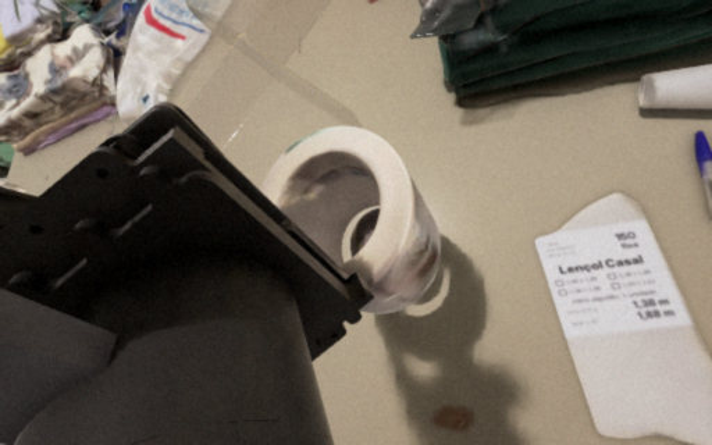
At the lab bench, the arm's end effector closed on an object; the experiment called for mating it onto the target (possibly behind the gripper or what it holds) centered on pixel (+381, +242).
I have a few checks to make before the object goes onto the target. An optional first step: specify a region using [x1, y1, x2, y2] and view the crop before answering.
[300, 180, 510, 390]
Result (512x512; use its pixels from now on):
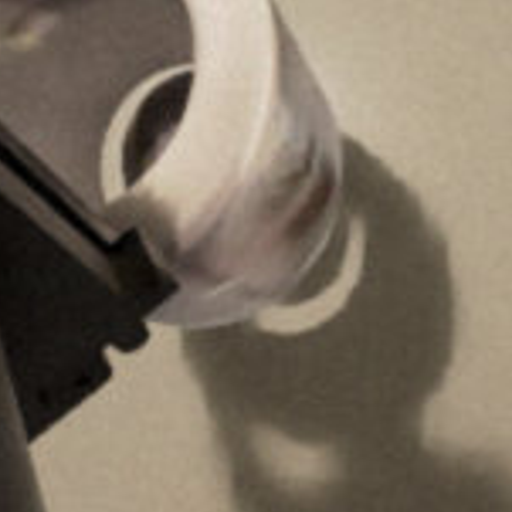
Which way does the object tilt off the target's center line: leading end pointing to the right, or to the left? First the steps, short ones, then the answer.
Leading end at [189, 161]
50 mm back along its center line: [140, 121]
If it were straight, that would be at [148, 131]
The difference has a component of 8.0 px to the left
At about 2.98 px/mm, that's 8.0 / 2.98 = 2.7 mm
Its rear end leans asin(2.7 / 50) = 3° that way, so its leading end points to the right
Answer: Right
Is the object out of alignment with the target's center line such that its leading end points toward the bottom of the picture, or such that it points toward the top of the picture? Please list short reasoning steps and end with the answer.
Leading end at [189, 161]
50 mm back along its center line: [140, 121]
If it were straight, that would be at [148, 131]
The difference has a component of 10.5 px toward the top of the picture
At about 3.03 px/mm, that's 10.5 / 3.03 = 3.5 mm
Its rear end leans asin(3.5 / 50) = 4° that way, so its leading end points toward the bottom of the picture
Answer: Down
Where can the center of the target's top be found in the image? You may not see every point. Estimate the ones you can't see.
[196, 154]
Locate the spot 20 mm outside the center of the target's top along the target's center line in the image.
[182, 142]
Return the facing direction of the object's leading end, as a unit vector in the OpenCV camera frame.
[0.38, 0.32, 0.87]
